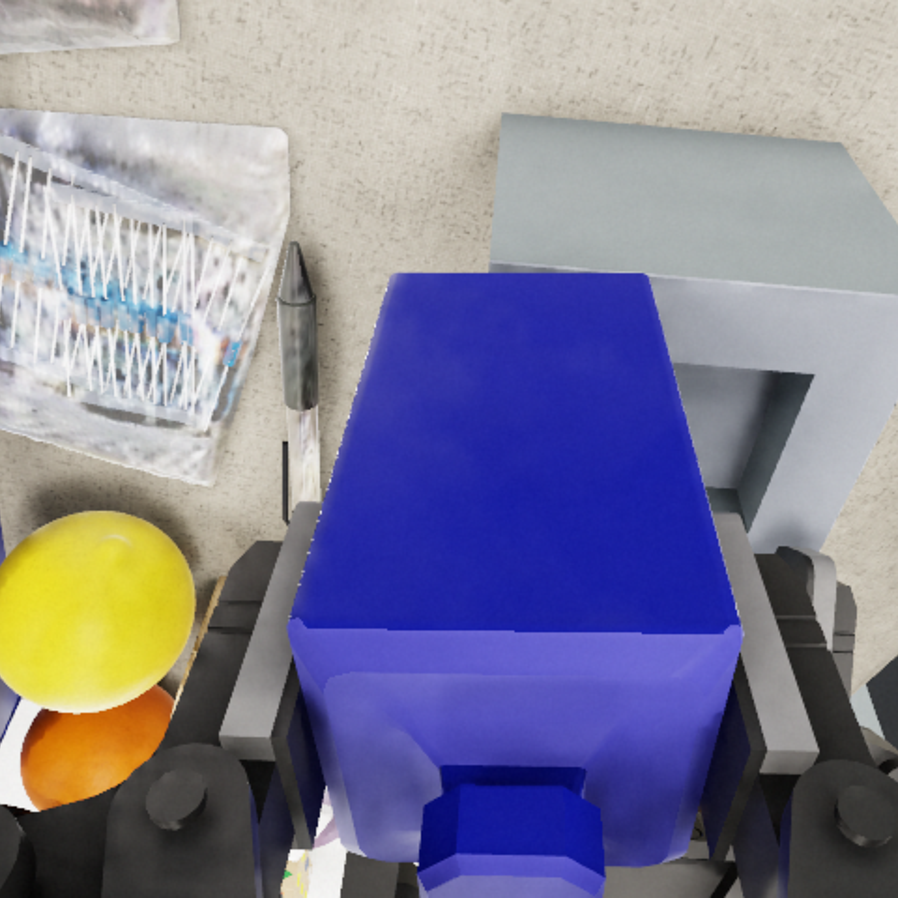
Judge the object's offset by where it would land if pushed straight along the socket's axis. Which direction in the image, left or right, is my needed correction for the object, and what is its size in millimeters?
Right, 29 mm
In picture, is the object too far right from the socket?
No
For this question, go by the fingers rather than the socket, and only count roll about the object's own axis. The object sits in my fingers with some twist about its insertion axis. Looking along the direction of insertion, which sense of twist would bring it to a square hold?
Clockwise
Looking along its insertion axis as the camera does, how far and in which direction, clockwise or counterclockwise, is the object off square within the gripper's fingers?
It's 2° counterclockwise off square in the fingers.
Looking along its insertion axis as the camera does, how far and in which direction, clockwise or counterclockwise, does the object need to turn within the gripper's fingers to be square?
It needs to turn 2° clockwise in the fingers.
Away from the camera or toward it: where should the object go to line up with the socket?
Away from it
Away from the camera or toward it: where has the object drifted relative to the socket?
Toward it
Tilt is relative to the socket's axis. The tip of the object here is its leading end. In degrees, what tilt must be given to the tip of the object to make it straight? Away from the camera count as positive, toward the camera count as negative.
-4°
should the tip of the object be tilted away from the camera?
no
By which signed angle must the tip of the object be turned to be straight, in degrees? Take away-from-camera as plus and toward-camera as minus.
-4°
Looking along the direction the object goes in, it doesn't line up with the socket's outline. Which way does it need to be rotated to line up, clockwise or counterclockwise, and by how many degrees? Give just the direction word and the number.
clockwise 5
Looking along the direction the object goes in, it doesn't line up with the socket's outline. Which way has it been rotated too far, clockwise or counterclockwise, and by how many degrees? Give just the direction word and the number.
counterclockwise 5
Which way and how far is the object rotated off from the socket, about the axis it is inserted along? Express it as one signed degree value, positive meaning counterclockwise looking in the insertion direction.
+5°
